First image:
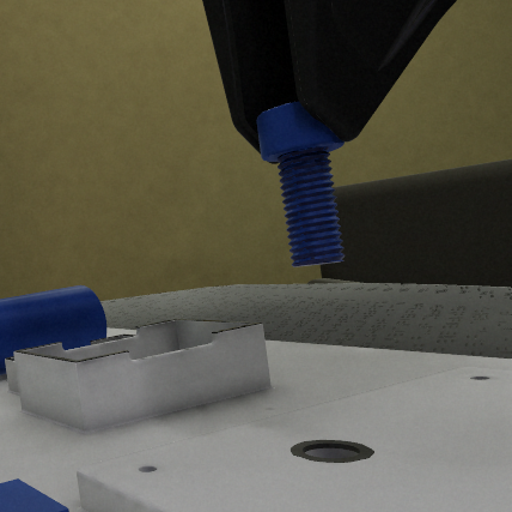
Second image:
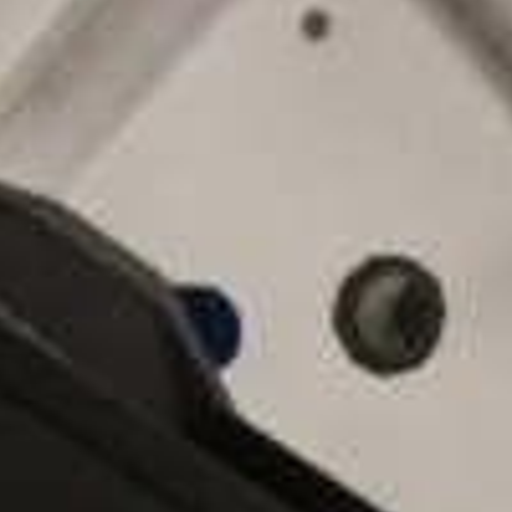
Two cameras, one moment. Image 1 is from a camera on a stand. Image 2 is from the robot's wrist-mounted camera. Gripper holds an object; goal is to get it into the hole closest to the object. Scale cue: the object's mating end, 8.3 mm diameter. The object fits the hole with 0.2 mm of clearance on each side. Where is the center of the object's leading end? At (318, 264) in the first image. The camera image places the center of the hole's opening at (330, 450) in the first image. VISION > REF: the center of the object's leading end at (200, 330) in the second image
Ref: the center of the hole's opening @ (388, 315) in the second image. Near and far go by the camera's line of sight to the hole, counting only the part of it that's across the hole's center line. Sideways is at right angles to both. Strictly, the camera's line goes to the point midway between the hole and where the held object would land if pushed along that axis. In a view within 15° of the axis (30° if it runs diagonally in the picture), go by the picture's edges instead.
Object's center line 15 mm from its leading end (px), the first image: (307, 180)
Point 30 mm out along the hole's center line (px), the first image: (309, 287)
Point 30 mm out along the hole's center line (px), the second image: (238, 313)
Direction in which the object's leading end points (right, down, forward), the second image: [0.51, -0.05, 0.86]
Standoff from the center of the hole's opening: 34 mm
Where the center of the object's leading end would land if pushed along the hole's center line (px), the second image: (375, 330)
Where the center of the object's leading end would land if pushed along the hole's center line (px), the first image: (342, 453)
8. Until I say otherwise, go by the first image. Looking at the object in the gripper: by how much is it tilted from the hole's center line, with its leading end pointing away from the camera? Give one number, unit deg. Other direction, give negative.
-6
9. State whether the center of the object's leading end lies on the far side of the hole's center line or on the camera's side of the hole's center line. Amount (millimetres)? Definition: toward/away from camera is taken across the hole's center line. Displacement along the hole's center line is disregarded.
Camera's side, 1 mm
